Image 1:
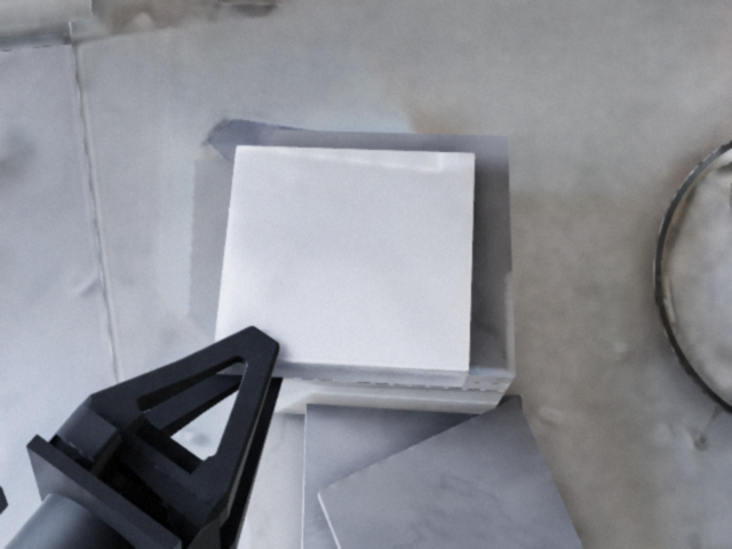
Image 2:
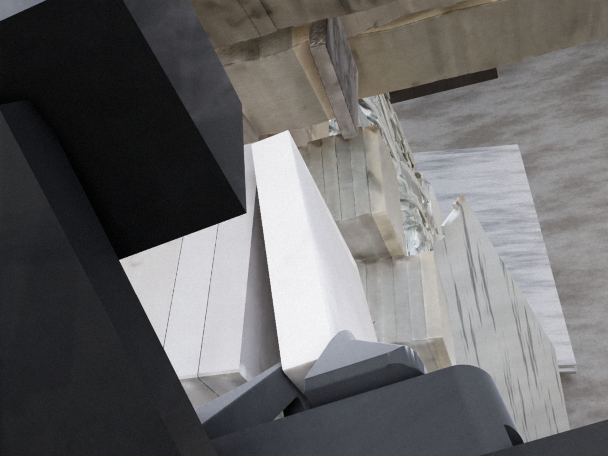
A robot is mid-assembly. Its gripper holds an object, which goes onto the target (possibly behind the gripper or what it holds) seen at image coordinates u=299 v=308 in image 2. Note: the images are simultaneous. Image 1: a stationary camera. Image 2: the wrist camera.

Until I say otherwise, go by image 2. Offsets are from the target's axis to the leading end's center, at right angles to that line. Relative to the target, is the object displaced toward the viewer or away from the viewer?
Toward the viewer
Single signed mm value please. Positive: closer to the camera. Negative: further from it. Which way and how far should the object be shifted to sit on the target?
-22.9
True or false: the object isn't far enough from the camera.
True
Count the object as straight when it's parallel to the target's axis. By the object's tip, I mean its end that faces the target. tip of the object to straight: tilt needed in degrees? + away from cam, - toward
+6°
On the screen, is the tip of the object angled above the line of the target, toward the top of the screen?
No
